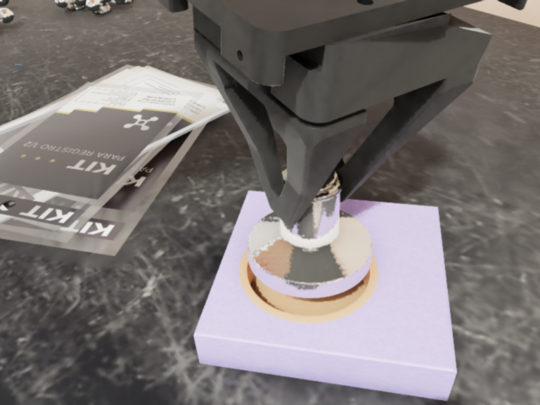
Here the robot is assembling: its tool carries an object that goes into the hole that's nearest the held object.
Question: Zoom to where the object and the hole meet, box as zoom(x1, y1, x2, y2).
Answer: zoom(160, 160, 390, 390)
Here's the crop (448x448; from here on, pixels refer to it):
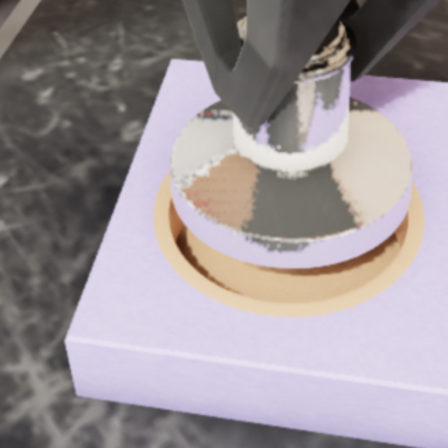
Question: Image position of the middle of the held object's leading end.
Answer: [289, 181]
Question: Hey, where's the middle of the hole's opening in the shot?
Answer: [287, 208]
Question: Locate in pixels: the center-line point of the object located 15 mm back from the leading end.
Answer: [290, 132]
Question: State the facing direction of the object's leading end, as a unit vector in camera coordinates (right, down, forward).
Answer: [0.04, 0.82, 0.57]
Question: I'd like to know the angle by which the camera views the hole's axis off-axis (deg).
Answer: 44
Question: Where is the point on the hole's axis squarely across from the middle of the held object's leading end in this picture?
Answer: [287, 186]
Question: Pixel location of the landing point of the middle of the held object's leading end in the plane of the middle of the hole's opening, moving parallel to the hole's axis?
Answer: [289, 203]
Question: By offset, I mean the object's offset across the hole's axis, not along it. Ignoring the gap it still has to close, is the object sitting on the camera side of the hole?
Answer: No
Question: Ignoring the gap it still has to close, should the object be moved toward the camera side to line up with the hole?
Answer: Yes
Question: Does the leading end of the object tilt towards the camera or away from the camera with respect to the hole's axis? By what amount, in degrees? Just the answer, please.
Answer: 3° towards
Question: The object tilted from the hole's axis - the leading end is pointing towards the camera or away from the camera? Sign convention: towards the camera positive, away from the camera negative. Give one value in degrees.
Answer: 3
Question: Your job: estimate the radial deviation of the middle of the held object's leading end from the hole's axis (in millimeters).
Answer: 1.5
